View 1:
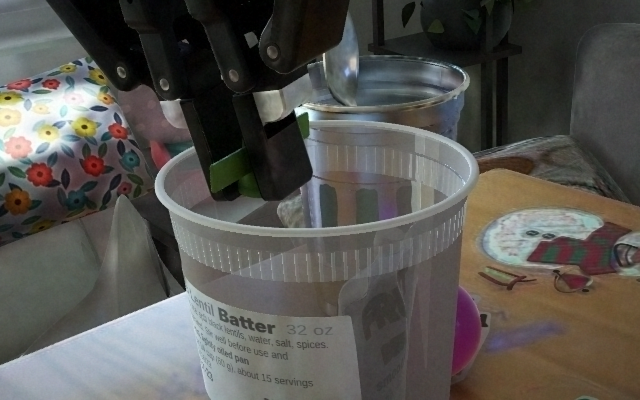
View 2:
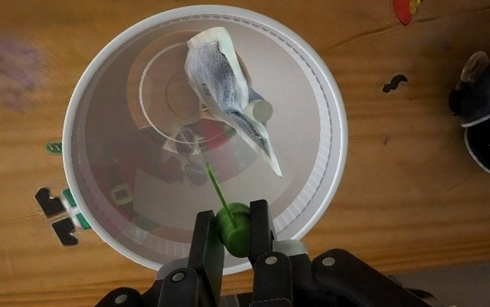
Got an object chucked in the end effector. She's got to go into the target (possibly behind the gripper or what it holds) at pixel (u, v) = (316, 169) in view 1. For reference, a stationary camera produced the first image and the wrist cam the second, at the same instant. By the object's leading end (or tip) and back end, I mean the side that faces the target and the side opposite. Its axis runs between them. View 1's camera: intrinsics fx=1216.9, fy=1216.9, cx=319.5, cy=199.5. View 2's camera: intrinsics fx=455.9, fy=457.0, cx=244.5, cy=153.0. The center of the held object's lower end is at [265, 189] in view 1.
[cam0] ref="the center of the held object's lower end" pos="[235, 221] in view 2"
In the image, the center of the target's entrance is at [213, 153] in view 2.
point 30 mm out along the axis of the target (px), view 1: [311, 89]
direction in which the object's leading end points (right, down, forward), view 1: [0.04, 0.94, 0.34]
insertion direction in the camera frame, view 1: [0.05, 0.93, 0.36]
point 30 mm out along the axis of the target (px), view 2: [222, 179]
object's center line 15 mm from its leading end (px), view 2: [240, 237]
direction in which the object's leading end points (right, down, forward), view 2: [-0.16, -0.27, 0.95]
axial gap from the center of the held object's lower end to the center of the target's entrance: 0.28 cm
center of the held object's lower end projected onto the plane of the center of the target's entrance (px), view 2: [234, 219]
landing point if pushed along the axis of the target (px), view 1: [265, 197]
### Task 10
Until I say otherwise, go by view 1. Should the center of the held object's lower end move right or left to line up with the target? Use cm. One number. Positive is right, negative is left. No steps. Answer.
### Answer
1.83
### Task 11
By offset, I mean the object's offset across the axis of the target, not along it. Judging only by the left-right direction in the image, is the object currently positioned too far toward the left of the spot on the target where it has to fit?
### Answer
Yes
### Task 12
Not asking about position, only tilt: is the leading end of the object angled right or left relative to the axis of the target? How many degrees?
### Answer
left, 1°
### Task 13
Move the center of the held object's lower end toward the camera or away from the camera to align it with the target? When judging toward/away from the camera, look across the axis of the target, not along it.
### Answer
away
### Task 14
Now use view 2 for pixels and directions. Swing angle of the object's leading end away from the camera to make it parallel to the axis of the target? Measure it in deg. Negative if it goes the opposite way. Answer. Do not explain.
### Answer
-1
